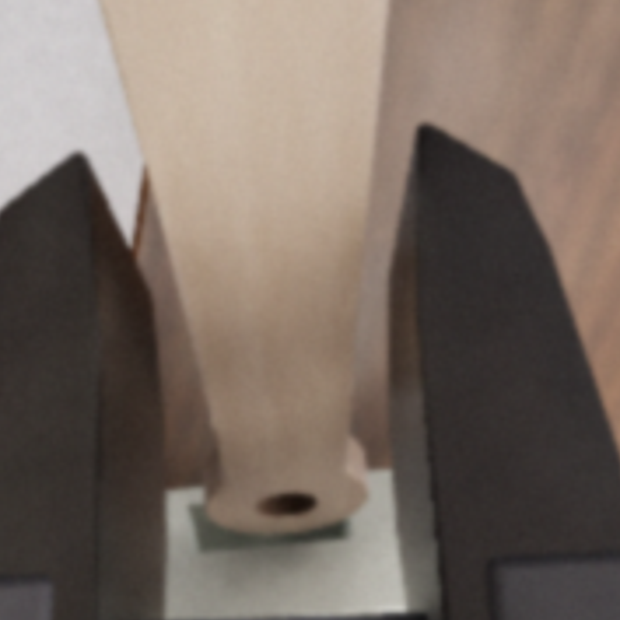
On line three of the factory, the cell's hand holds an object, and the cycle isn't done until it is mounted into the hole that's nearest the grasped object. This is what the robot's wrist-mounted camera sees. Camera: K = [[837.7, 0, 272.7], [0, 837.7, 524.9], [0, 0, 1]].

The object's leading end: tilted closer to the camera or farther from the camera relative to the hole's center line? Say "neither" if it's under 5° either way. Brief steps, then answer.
If it were straight, the object would be seen about 34° from end-on
It's seen about 21° from end-on
Its back end leans 34 - 21 = 13° closer to the camera, so its leading end points farther from the camera
Answer: farther
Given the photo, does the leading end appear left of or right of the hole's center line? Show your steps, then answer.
Leading end at (287, 513), hole at (268, 521)
Gap along the axis ≈ 4.8 mm
Pushed straight in, it lands at (289, 529)
Its miss has a component of 19.9 px right
Scale that way ≈ 5.77 px/mm
Offset = 19.9 / 5.77 = 3.4 mm
Answer: right
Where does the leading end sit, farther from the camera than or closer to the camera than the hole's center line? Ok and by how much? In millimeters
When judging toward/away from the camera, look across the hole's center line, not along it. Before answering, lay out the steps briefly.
Leading end at (287, 513), hole at (268, 521)
Gap along the axis ≈ 4.8 mm
Pushed straight in, it lands at (289, 529)
Its miss has a component of 10.4 px closer to the camera
Scale that way ≈ 4.81 px/mm
Offset = 10.4 / 4.81 = 2.2 mm
Answer: closer, 2.2 mm
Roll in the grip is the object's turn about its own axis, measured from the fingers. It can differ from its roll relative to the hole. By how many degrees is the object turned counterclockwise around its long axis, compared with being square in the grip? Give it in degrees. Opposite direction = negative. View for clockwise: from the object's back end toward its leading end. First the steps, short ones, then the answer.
Across its leading end, its midline runs from (252, 517) to (323, 510)
Square in the fingers, that would run from (252, 515) to (323, 512)
So it's rolled about 4° counterclockwise
Answer: 4
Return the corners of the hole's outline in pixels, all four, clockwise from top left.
(187, 505), (345, 490), (352, 538), (188, 553)
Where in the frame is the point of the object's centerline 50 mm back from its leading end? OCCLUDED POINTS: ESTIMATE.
(274, 354)
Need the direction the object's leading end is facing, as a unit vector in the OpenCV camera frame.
[0.05, 0.34, 0.94]
